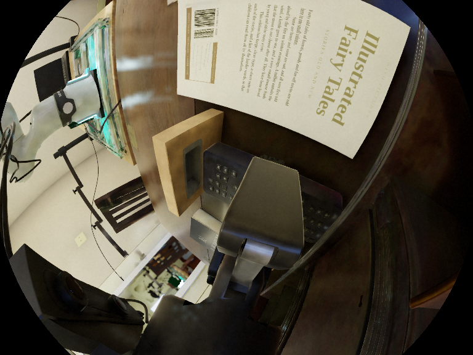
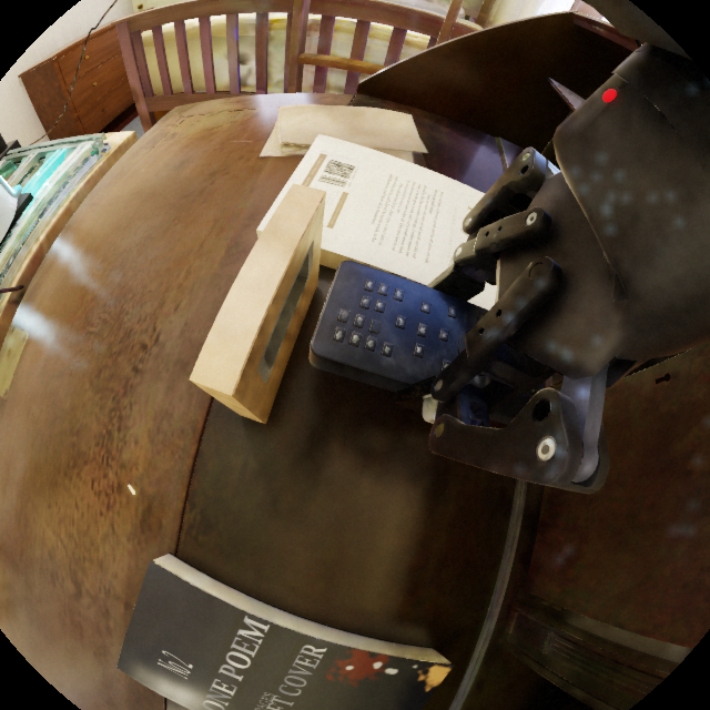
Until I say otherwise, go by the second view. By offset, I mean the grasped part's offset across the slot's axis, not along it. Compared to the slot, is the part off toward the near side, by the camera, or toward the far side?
Toward the far side, 9.8 mm.
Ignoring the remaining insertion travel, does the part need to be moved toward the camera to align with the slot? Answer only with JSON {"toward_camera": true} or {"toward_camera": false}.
{"toward_camera": true}
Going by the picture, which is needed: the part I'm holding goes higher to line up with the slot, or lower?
lower
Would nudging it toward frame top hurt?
Yes
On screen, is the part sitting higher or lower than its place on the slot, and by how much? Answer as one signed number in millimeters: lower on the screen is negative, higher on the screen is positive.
+5.4 mm
